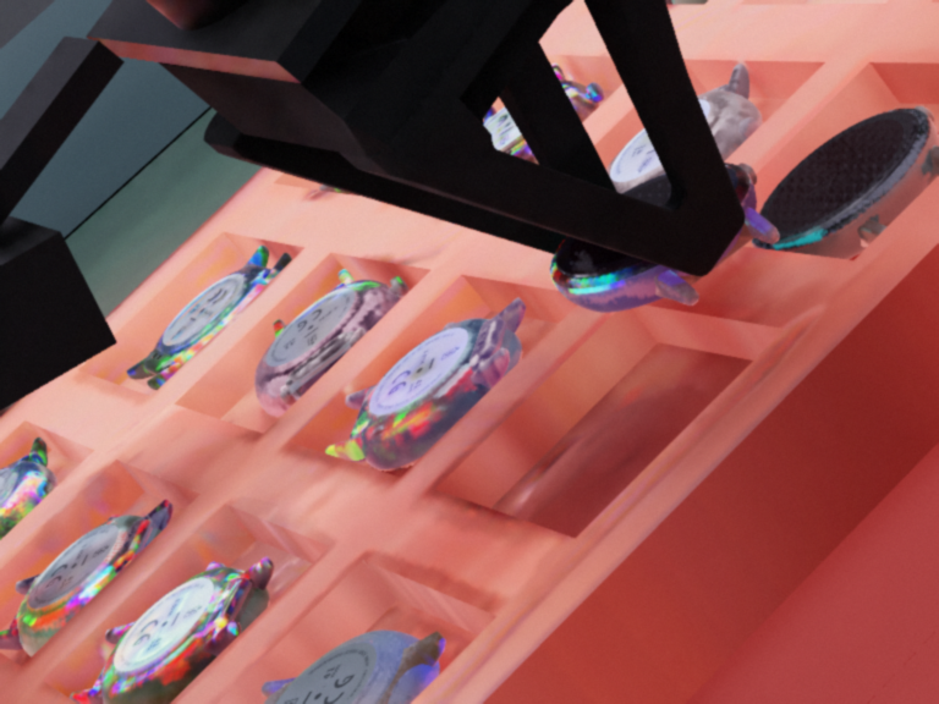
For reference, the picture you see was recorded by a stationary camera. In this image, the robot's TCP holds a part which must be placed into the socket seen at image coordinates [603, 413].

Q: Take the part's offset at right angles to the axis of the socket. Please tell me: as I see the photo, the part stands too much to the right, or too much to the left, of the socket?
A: Too much to the right
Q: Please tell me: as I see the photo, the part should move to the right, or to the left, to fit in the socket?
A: To the left
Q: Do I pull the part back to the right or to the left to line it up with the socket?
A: left
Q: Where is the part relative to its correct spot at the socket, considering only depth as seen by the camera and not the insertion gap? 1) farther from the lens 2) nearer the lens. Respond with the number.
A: 1
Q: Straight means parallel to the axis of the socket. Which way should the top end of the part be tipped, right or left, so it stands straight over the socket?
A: It should be tipped left.
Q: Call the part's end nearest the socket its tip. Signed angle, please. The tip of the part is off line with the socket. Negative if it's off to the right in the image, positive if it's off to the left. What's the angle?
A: 10.1°
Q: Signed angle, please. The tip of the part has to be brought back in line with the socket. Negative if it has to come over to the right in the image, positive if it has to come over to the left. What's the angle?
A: -10.1°
